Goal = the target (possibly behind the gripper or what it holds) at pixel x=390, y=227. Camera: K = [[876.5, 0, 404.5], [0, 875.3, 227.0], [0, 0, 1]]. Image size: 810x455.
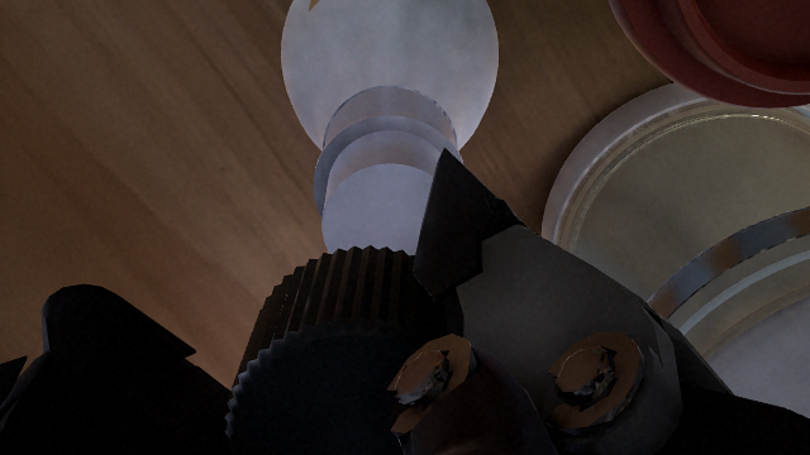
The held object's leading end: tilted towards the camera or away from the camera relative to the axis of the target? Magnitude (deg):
2 degrees away
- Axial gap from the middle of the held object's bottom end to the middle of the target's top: 51.4 mm
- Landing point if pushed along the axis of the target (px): [376, 193]
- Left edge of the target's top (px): [321, 226]
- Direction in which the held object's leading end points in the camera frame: [0.03, -0.40, 0.91]
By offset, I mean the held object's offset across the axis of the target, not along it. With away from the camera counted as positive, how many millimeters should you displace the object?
6.9 mm
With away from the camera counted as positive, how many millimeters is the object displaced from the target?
-6.9 mm
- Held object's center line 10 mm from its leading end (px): [366, 394]
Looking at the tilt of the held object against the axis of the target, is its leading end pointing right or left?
Right
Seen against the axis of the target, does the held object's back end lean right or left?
Left
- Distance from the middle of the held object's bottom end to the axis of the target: 7.4 mm
